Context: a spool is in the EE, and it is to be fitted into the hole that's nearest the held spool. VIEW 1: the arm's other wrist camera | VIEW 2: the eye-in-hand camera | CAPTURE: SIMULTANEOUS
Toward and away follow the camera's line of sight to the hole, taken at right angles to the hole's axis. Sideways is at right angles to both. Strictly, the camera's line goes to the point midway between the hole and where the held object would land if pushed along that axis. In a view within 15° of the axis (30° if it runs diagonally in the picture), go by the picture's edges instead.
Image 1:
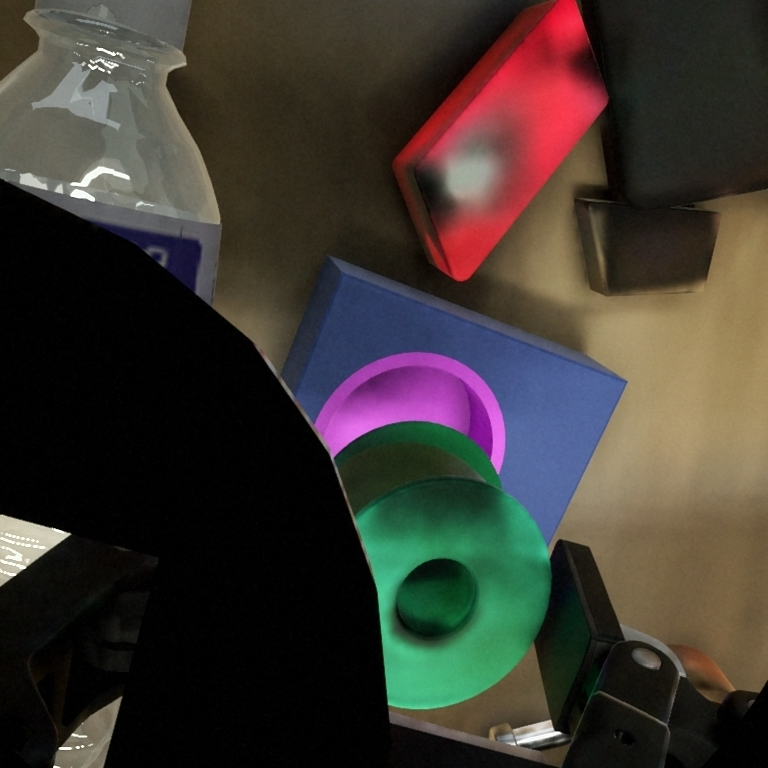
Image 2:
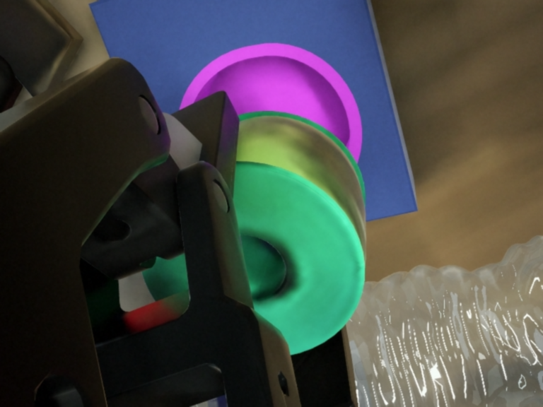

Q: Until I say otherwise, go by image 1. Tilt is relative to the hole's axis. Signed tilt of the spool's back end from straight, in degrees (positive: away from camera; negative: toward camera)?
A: -2°
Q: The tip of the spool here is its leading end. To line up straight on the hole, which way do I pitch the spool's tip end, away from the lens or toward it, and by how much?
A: Toward the lens, 2°
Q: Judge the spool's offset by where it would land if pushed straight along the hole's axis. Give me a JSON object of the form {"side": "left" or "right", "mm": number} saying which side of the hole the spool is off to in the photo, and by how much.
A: {"side": "left", "mm": 8.5}
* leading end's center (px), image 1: [405, 519]
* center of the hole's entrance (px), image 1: [407, 453]
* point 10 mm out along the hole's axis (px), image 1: [415, 467]
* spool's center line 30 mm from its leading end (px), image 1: [433, 580]
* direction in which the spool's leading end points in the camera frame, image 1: [-0.16, -0.27, 0.95]
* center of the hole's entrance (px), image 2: [267, 135]
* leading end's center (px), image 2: [270, 198]
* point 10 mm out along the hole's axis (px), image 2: [261, 145]
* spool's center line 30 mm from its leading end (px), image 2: [248, 255]
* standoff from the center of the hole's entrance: 36.3 mm
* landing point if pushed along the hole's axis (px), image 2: [288, 153]
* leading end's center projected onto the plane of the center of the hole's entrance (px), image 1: [377, 461]
